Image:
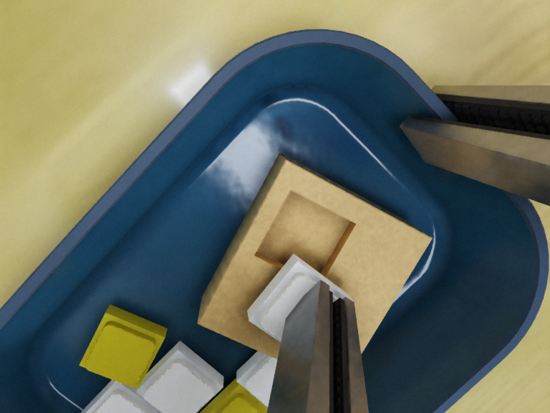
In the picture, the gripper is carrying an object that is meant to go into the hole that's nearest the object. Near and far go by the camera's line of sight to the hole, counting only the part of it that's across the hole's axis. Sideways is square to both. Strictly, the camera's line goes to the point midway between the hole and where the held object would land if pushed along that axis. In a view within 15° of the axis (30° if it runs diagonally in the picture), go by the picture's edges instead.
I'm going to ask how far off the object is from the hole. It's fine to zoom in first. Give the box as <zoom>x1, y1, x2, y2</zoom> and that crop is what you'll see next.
<zoom>70, 93, 390, 413</zoom>
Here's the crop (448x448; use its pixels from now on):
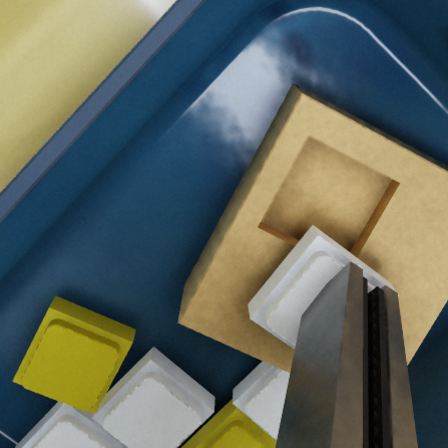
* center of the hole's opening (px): (328, 205)

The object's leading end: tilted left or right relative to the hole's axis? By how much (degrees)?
2 degrees left
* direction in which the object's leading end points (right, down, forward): [-0.12, -0.21, 0.97]
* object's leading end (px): (319, 293)
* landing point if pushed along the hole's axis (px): (315, 279)

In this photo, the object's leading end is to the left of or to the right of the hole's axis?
left
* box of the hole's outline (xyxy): [257, 134, 400, 272]
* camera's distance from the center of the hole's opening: 20.2 cm

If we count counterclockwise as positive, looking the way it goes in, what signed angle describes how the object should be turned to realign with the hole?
10°

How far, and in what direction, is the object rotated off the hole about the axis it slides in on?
10 degrees clockwise

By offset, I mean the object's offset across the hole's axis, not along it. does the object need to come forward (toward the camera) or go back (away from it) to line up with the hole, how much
forward, 21.4 mm
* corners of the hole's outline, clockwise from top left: (308, 134), (400, 183), (348, 272), (257, 227)
